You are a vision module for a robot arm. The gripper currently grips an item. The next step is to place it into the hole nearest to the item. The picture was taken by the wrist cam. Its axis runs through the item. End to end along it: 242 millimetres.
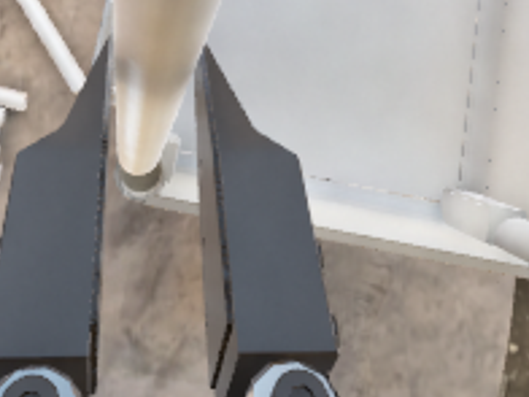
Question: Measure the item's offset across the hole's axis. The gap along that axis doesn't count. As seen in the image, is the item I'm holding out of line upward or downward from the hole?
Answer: upward
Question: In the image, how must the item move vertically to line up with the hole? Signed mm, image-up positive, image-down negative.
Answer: -7.5 mm
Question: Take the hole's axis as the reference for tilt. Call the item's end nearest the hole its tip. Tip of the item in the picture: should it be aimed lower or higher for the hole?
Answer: higher
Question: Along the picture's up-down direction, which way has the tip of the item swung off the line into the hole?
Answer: Downward
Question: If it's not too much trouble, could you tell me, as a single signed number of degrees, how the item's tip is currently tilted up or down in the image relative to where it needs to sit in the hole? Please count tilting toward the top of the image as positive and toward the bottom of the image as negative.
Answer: -10°
